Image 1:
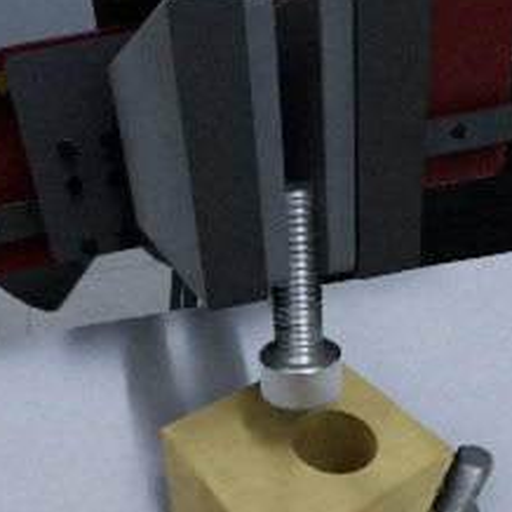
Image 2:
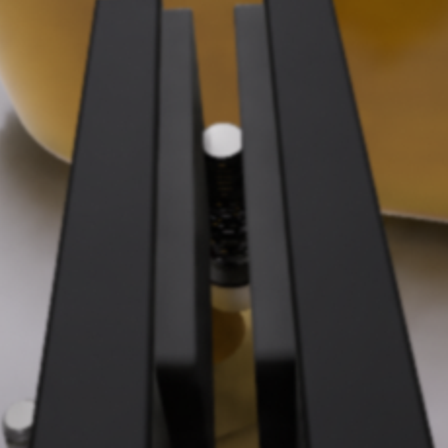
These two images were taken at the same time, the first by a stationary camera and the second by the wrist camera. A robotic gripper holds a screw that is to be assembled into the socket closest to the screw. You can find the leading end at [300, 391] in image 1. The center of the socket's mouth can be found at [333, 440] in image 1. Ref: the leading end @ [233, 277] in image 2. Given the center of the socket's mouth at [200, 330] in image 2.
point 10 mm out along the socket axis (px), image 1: [342, 390]
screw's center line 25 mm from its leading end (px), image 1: [293, 196]
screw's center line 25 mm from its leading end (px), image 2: [223, 145]
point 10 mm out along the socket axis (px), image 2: [192, 270]
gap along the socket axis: 9.8 mm
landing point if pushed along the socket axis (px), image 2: [239, 336]
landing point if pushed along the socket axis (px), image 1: [294, 439]

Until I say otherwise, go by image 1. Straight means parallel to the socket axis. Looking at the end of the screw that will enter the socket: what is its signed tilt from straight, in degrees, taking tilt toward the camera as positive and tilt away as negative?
12°

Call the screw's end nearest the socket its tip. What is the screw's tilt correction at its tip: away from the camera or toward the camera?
The tip needs 12° away from the camera.

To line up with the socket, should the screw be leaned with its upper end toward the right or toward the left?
Its upper end should be leaned toward the right.

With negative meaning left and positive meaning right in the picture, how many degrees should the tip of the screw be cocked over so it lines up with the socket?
-8°

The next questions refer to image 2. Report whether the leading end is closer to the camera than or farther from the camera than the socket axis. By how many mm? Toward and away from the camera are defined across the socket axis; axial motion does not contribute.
closer, 1.9 mm
